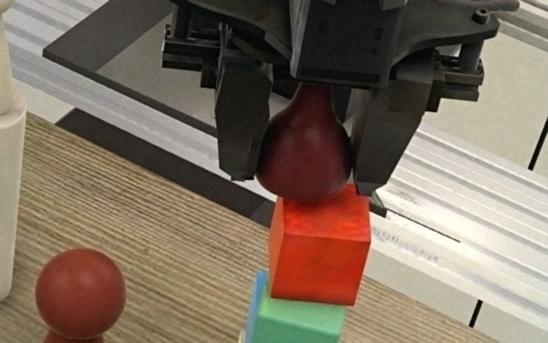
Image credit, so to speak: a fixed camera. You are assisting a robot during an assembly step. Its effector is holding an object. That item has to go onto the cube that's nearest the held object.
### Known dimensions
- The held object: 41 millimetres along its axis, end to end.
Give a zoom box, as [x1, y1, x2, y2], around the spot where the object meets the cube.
[200, 70, 430, 300]
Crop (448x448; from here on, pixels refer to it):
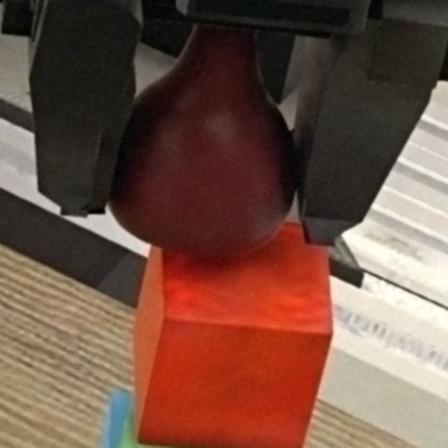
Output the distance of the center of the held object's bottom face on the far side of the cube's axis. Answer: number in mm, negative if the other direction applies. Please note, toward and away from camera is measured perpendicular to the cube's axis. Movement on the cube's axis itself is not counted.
+3.7
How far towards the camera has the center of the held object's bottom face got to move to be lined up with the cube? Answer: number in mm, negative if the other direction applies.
+3.7
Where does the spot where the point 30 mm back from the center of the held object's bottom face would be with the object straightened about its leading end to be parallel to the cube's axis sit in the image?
[222, 77]
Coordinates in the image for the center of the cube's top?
[245, 267]
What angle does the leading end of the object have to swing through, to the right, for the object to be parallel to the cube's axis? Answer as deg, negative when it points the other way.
-2
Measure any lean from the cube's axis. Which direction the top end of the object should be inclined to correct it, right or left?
It should be inclined to the right.
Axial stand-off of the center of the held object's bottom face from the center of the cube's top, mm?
4.6 mm
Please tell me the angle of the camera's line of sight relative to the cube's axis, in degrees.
52 deg
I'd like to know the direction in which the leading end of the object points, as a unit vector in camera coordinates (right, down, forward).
[-0.16, 0.89, 0.43]
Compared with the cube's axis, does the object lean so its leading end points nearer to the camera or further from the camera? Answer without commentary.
Nearer
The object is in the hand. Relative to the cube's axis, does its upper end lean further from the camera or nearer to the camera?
Further
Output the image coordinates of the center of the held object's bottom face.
[191, 219]
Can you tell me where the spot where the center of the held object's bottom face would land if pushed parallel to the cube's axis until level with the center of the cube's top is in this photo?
[186, 239]
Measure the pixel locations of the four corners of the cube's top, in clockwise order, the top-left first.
[158, 201], [327, 223], [336, 335], [160, 313]
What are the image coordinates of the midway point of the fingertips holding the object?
[196, 194]
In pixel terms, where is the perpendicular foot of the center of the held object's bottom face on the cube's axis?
[250, 246]
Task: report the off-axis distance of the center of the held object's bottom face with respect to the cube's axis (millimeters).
11.4 mm
